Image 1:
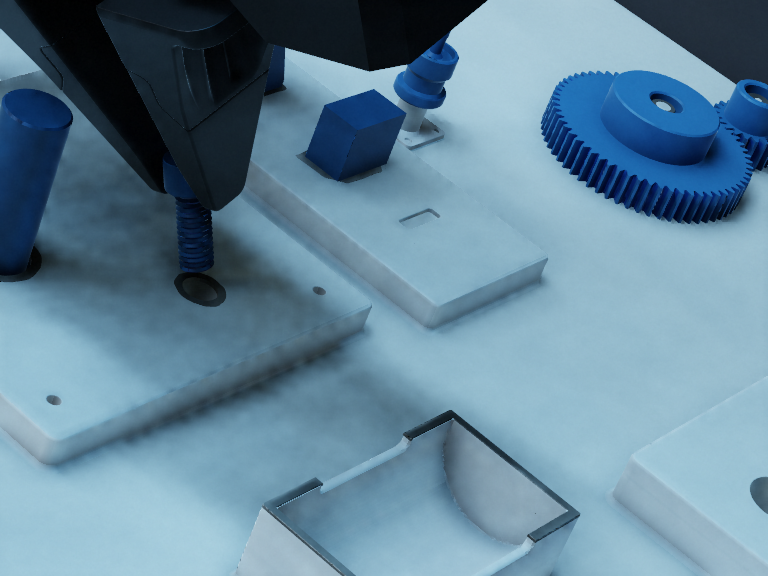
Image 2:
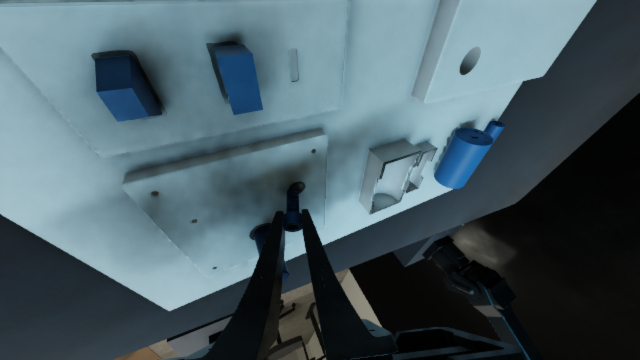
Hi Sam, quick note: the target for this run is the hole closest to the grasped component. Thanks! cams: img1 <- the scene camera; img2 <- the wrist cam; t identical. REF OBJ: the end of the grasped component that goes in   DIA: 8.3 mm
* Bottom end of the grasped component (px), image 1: (196, 264)
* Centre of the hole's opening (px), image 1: (200, 289)
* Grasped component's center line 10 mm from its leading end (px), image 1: (194, 226)
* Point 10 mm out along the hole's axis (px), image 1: (212, 255)
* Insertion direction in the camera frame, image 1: [-0.32, 0.78, 0.53]
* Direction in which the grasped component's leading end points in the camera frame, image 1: [0.02, 0.89, 0.46]
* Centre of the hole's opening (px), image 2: (297, 188)
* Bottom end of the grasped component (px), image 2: (292, 191)
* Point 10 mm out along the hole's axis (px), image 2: (302, 197)
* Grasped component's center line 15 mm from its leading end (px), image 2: (292, 209)
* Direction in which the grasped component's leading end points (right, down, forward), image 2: [-0.09, -0.77, 0.63]
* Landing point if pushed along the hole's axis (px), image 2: (291, 188)
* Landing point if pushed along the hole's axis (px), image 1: (192, 275)

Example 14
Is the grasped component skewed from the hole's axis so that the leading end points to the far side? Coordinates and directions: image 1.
No

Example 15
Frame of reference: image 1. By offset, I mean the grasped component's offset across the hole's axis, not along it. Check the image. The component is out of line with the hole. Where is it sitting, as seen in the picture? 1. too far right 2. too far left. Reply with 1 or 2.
2

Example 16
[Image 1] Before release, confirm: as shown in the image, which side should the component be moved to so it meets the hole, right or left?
Right

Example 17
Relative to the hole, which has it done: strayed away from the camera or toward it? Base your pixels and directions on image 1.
away

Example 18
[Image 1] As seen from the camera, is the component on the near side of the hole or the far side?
far

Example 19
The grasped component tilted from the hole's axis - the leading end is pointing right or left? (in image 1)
Right

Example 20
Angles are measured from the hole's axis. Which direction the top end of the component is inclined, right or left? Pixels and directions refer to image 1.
It is inclined to the left.

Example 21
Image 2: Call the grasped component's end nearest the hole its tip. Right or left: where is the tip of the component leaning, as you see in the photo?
right

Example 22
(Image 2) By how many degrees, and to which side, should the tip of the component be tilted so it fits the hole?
21° to the left
